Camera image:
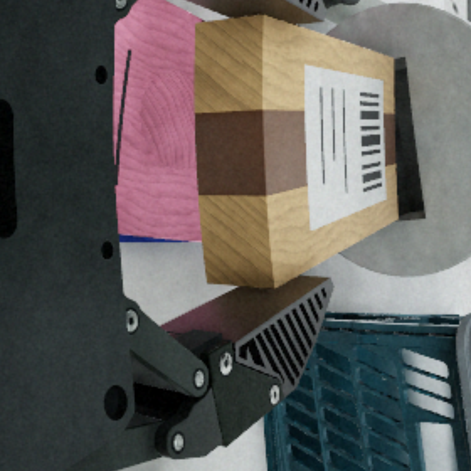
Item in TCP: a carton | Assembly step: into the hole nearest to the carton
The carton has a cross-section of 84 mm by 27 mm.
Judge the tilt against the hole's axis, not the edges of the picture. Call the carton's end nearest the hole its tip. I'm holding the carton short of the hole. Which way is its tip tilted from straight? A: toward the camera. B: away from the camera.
B

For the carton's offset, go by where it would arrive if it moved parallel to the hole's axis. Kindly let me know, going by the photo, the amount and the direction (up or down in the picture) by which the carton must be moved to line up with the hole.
Down, 1.6 mm

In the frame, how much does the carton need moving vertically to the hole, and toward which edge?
1.6 mm, toward the bottom edge

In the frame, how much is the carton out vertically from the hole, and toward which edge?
1.6 mm, toward the top edge

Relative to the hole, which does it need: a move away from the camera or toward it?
toward

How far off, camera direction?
9.7 mm too far from the camera.

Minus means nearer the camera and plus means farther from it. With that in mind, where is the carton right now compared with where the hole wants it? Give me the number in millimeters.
+9.7 mm

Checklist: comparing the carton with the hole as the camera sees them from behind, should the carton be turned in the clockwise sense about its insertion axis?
No
